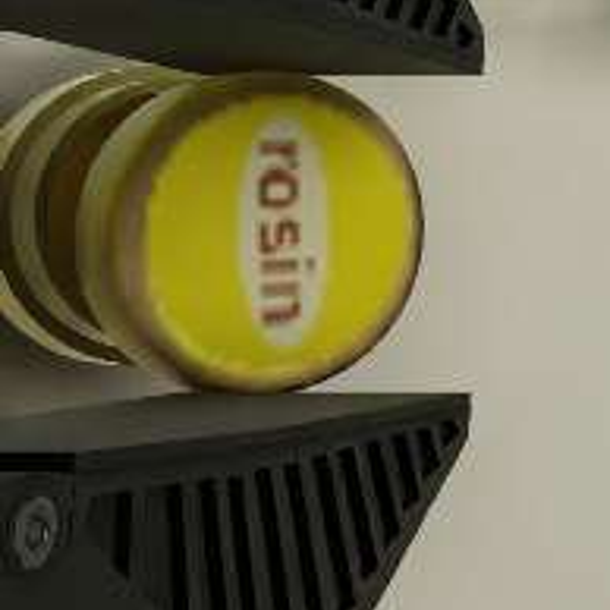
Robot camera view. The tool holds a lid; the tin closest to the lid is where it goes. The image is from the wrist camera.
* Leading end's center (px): (239, 232)
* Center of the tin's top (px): (181, 213)
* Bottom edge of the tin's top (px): (185, 350)
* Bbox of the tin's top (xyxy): [33, 76, 315, 350]
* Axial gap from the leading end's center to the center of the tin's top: 13 mm
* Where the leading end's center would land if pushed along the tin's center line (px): (183, 235)
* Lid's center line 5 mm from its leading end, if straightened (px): (262, 231)
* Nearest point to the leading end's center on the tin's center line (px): (237, 209)

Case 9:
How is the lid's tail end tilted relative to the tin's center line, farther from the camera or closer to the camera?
Farther

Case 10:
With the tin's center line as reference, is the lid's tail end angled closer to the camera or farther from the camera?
Farther
